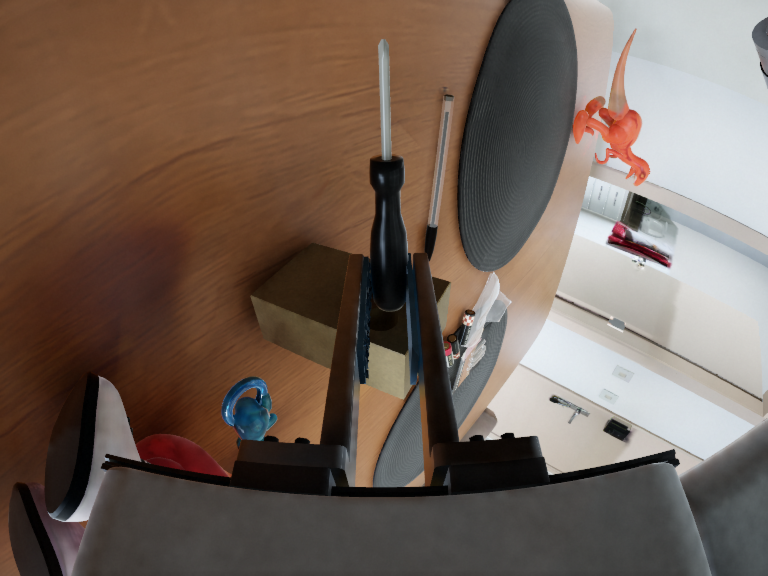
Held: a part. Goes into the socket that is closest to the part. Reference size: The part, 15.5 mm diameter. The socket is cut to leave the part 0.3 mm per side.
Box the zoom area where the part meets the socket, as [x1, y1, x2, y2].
[270, 200, 470, 400]
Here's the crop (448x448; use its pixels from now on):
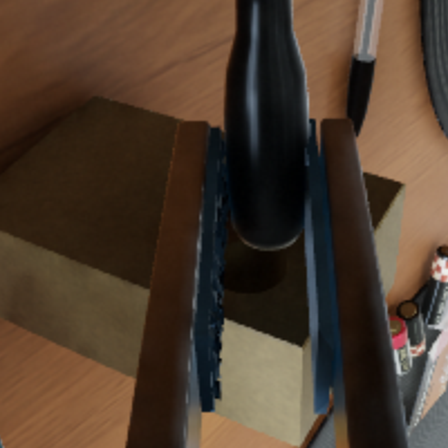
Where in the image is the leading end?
(269, 235)
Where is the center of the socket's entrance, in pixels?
(249, 265)
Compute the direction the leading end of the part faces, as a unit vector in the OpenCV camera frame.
[0.03, 0.81, 0.59]
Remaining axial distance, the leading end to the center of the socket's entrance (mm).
10.2 mm
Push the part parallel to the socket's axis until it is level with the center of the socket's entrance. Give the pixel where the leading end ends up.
(269, 272)
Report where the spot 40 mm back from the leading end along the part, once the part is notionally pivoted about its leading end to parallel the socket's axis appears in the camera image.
(267, 57)
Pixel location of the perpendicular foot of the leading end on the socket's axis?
(247, 228)
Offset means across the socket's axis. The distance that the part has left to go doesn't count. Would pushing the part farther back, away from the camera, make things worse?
No
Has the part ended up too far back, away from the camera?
No
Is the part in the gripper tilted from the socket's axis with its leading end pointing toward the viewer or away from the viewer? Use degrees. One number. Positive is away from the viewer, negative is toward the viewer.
-2.6
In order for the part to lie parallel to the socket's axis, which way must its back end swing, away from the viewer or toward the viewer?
Toward
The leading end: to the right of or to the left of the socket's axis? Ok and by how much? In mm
Right, 4.2 mm
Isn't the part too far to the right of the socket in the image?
Yes
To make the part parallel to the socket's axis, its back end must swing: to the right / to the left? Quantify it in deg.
Right, 0.5°
